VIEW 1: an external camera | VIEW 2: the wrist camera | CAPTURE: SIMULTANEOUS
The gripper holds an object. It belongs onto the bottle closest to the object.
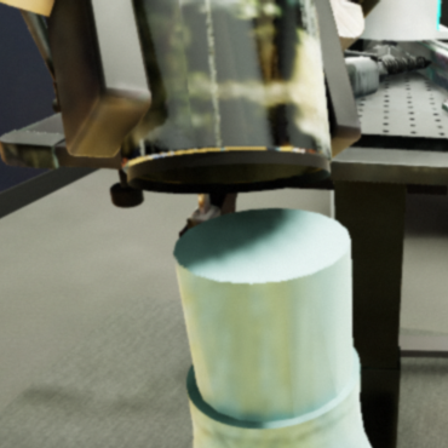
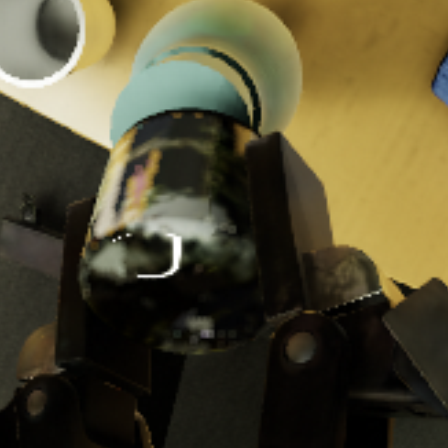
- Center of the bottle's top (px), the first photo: (264, 239)
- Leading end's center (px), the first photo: (235, 182)
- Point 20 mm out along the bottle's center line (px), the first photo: (256, 135)
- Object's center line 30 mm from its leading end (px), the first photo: (216, 24)
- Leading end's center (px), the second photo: (195, 175)
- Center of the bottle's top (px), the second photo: (180, 132)
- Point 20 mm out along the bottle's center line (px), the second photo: (167, 149)
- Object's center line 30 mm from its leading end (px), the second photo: (184, 284)
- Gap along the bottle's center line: 9 mm
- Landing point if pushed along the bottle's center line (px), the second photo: (199, 167)
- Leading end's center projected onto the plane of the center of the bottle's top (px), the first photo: (239, 224)
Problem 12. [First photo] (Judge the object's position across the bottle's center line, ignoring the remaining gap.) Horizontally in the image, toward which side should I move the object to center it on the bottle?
The right.
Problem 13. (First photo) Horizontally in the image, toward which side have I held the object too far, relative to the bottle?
The left.
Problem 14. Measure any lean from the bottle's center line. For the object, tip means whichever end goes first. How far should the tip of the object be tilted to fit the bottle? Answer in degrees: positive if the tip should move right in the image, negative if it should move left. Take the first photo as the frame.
-2°
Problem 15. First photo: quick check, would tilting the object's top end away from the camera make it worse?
yes
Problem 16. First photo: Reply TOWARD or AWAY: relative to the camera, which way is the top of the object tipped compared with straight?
AWAY
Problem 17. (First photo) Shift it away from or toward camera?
Toward
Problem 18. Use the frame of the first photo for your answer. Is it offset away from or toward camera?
Away
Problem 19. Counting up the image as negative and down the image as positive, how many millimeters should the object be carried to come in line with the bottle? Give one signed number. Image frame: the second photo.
-8 mm
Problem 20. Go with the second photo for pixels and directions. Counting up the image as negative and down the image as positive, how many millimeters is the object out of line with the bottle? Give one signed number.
+8 mm
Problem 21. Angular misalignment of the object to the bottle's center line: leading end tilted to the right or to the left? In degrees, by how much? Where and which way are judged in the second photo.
Left, 1 degree
